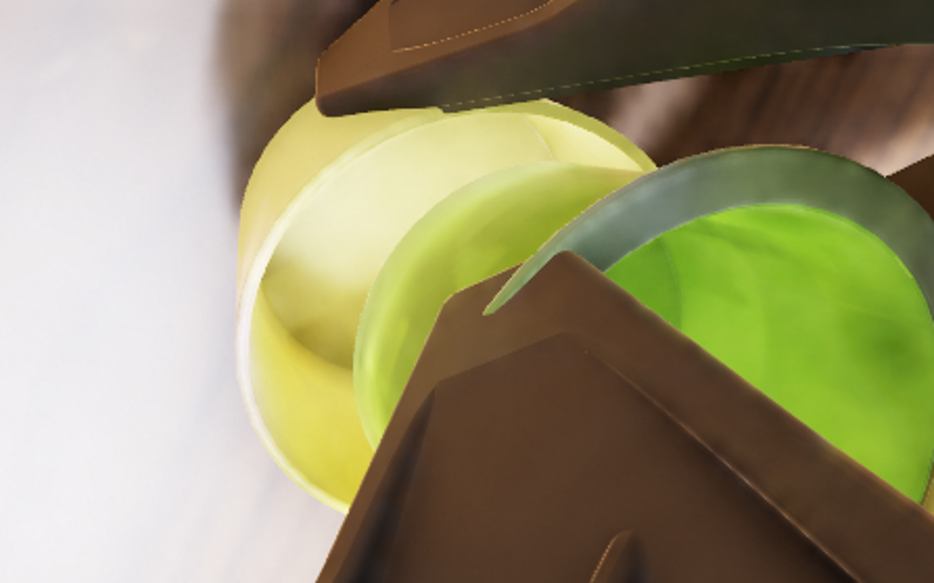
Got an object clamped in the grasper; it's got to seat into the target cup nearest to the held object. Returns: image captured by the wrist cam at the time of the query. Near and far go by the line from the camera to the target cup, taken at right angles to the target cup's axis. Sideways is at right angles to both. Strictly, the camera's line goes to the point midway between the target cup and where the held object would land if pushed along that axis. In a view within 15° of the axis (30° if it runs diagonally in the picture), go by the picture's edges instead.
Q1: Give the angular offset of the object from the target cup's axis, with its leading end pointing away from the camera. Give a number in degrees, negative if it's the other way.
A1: 2
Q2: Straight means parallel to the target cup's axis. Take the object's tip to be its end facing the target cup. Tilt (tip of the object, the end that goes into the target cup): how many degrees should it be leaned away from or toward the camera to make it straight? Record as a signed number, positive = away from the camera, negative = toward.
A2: -2°
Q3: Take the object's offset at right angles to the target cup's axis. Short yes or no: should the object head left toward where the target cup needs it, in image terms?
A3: Yes
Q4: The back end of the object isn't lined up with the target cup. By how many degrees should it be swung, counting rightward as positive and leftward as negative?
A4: -10°
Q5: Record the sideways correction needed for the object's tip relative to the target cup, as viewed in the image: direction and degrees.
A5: Right, 10°
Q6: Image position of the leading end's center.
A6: x=529, y=346
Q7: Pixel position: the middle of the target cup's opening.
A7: x=480, y=334
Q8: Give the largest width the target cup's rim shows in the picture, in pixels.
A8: 457 px
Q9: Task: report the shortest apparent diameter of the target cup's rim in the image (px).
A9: 384 px
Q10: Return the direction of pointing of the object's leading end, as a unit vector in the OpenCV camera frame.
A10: [-0.50, -0.37, 0.78]
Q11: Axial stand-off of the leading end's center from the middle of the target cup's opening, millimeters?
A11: 6.9 mm
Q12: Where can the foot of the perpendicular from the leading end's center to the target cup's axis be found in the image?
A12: x=501, y=364
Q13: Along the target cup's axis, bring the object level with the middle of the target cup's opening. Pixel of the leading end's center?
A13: x=507, y=316
